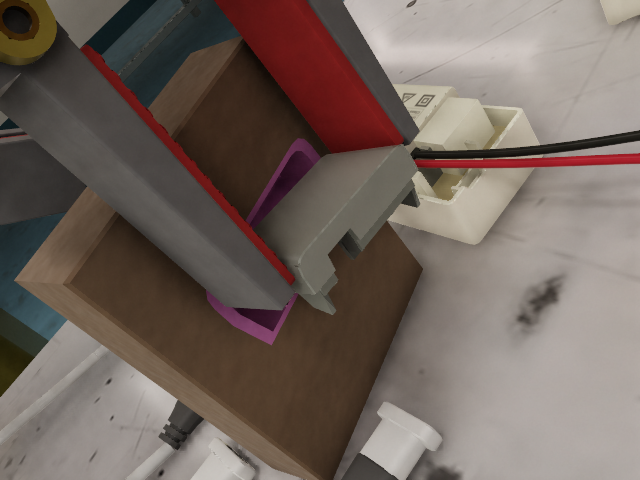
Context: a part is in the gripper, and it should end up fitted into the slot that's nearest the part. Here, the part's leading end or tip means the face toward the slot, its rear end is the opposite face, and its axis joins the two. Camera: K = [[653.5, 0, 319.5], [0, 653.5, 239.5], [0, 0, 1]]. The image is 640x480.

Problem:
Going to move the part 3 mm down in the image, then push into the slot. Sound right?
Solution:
No. Tilt the part's rear end 7.0° away from the camera, pivoting on its leading end. Roll it 9.9° counterclockwise, as seen from its rear end. Then make that move, and slide it straight in.
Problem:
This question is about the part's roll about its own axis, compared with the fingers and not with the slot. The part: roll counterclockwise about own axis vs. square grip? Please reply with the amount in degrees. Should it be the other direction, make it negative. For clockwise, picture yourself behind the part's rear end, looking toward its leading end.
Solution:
-3.1
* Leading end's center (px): (298, 228)
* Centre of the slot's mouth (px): (283, 239)
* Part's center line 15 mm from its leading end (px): (340, 228)
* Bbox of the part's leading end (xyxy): [231, 155, 357, 306]
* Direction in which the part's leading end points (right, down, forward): [-0.64, -0.01, 0.77]
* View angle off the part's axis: 38.1°
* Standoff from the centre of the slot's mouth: 7 mm
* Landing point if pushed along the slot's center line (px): (279, 229)
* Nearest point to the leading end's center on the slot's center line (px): (303, 239)
